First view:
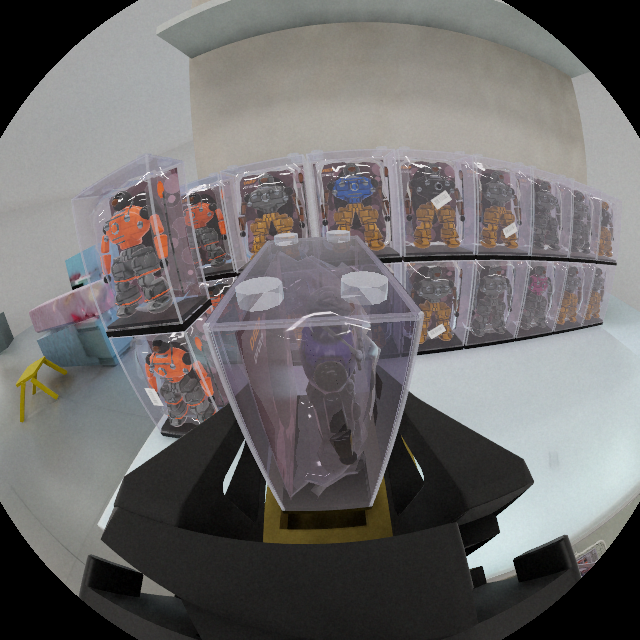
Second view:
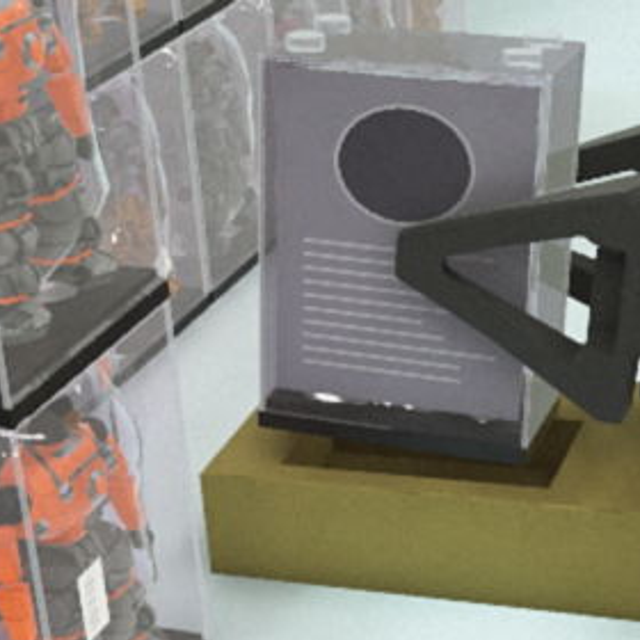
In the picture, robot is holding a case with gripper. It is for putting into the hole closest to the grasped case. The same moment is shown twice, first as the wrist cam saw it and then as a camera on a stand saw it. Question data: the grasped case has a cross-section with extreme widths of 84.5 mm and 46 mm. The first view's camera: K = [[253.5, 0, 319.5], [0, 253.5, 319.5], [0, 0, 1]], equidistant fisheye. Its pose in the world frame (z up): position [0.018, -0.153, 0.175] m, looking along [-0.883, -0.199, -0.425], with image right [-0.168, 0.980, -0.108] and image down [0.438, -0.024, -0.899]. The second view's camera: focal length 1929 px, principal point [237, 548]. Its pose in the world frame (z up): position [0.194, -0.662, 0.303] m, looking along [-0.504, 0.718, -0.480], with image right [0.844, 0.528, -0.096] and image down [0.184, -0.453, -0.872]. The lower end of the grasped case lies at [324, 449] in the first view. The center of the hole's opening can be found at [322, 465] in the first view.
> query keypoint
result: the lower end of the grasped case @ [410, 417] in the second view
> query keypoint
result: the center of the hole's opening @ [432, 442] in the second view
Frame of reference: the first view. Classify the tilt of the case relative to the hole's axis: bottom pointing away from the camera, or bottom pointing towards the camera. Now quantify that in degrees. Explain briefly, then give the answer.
If it were straight, the case would be seen about 36° from end-on
It's seen about 31° from end-on
Its back end leans 36 - 31 = 5° towards the camera, so its bottom points away from the camera
Final answer: away, 5°

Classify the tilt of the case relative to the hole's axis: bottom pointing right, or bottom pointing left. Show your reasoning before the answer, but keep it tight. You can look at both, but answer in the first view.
Bottom at [324, 449]
50 mm back along its center line: [320, 395]
If it were straight, that would be at [314, 390]
The difference has a component of 5.2 px right
At about 2.07 px/mm, that's 5.2 / 2.07 = 2.5 mm
Its back end leans asin(2.5 / 50) = 3° that way, so its bottom points left
Final answer: left

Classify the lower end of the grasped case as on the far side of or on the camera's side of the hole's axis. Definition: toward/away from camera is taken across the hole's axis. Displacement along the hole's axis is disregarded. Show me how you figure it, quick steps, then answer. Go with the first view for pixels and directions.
The first view: bottom at [324, 449], hole at [322, 465]
The second view: bottom at [410, 417], hole at [432, 442]
Let g be the gap along the axis, d the offset away from the first view's camera, and s the offset to the right in the first view
s ≈ 3.1 mm
In the first view it looks 9.8 mm out along the axis: 0.53 g + 0.85 d - 0.02 s = 9.8
In the second view it looks 8.2 mm out along the axis: 0.9 g + 0.08 d + 0.43 s = 8.2
Solving: g = 7.0 mm, d = 7.2 mm
Final answer: far side

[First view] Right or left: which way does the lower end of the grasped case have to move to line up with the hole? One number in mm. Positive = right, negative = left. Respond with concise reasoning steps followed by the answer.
Bottom at [324, 449], hole at [322, 465]
Gap along the axis ≈ 7.0 mm
Pushed straight in, it lands at [325, 455]
Its miss has a component of 5.0 px right
Scale that way ≈ 1.6 px/mm
Offset = 5.0 / 1.6 = 3.1 mm
Final answer: -3.1

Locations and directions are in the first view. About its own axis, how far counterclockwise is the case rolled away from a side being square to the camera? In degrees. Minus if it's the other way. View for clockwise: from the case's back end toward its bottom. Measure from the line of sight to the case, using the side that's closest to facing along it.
-1

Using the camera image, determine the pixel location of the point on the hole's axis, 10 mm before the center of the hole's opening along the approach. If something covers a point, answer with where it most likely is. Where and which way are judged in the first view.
[320, 457]

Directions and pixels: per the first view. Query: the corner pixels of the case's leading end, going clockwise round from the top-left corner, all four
[290, 401], [353, 398], [371, 509], [283, 513]

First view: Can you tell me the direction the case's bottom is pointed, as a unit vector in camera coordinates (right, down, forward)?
[0.05, 0.87, 0.49]

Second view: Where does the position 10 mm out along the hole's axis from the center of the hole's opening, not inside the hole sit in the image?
[431, 413]

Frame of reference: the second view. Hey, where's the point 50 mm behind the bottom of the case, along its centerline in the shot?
[415, 265]

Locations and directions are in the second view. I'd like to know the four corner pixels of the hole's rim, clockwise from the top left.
[328, 401], [584, 420], [548, 488], [279, 464]

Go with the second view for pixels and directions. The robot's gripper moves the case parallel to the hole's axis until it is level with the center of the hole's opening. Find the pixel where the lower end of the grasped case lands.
[411, 437]

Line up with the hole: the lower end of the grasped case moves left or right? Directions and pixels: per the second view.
right

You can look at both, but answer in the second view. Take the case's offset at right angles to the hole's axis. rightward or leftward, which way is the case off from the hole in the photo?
leftward
